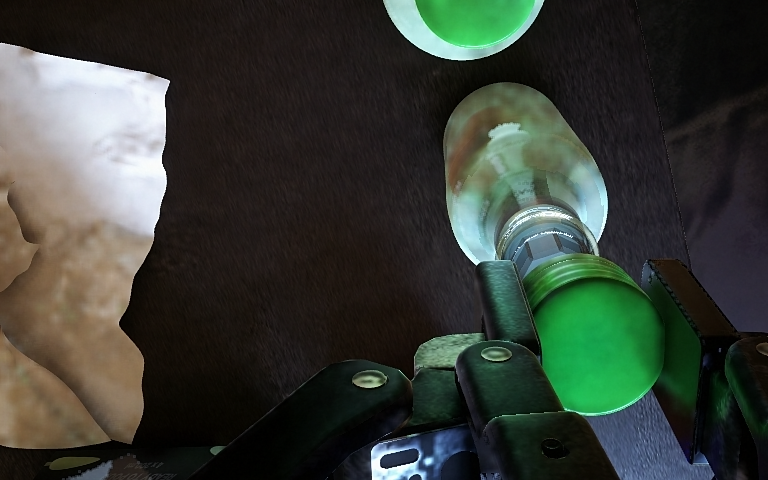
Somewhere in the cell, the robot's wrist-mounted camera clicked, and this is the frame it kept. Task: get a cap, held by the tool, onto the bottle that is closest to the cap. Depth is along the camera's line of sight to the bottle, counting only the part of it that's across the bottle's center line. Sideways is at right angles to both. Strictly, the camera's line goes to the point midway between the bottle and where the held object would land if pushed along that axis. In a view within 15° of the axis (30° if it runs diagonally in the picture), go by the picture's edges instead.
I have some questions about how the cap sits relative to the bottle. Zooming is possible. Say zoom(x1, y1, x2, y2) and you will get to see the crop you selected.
zoom(430, 110, 730, 410)
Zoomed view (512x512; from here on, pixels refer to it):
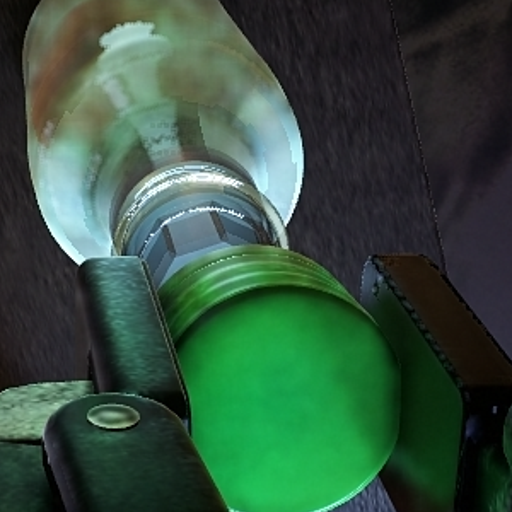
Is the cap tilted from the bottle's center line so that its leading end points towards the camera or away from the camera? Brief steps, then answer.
Leading end at (247, 355)
10 mm back along its center line: (265, 383)
If it were straight, that would be at (262, 393)
The difference has a component of 8.2 px towards the camera
At about 8.58 px/mm, that's 8.2 / 8.58 = 1.0 mm
Its tail end leans asin(1.0 / 10) = 6° that way, so its leading end points away from the camera
So: Away
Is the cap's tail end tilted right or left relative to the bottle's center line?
Right
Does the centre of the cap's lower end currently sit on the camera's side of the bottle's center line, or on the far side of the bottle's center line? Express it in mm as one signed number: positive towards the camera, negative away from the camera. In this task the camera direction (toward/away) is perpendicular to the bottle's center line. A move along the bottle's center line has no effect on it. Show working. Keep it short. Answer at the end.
Leading end at (247, 355), bottle at (216, 304)
Gap along the axis ≈ 32.7 mm
Pushed straight on, it lands at (209, 256)
Its miss has a component of 47.8 px towards the camera
Scale that way ≈ 6.97 px/mm
Offset = 47.8 / 6.97 = 6.9 mm
So: 6.9
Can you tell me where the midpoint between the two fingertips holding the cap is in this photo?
(249, 336)
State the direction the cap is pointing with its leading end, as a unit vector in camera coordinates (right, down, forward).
[0.03, -0.21, 0.98]
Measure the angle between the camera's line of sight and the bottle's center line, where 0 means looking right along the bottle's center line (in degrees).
23
